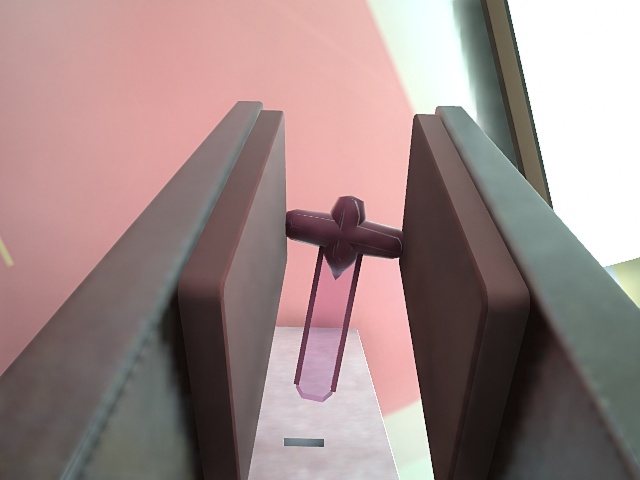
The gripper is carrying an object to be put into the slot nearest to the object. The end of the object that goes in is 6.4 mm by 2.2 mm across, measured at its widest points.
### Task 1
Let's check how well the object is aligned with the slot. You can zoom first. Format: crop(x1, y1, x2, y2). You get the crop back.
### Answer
crop(130, 160, 450, 480)
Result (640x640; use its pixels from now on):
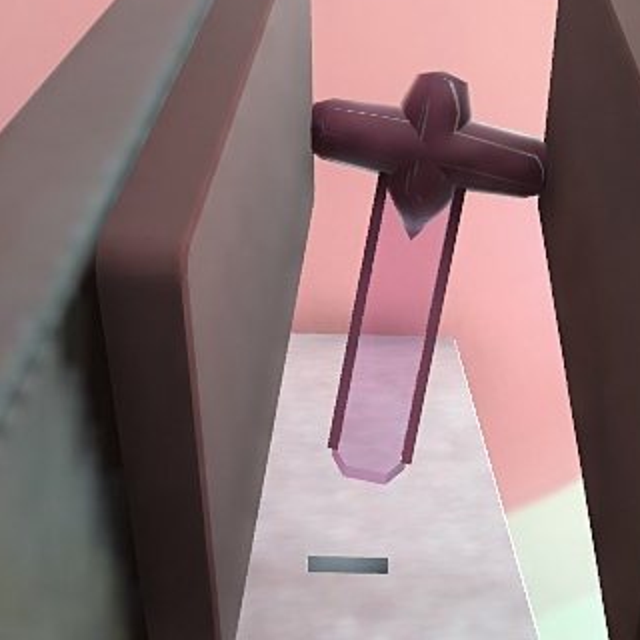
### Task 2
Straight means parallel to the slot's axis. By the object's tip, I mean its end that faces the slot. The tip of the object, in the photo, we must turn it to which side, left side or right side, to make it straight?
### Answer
right
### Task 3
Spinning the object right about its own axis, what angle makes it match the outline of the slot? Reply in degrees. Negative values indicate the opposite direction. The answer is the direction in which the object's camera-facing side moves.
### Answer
4
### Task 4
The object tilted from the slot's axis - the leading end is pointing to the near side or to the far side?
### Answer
Far side
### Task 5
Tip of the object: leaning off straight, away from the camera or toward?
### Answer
Away
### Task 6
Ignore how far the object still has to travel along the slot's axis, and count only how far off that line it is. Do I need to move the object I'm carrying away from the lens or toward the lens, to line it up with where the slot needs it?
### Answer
I need to move it away from the lens.
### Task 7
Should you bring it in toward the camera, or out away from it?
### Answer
Out away from it
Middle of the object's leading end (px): (365, 475)
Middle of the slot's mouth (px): (347, 564)
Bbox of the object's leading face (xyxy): [327, 462, 401, 488]
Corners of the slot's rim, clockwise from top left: (307, 556), (388, 557), (388, 573), (305, 572)
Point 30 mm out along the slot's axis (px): (356, 222)
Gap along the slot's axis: 12 mm
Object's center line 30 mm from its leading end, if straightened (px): (375, 80)
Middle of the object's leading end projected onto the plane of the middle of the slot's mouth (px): (361, 627)
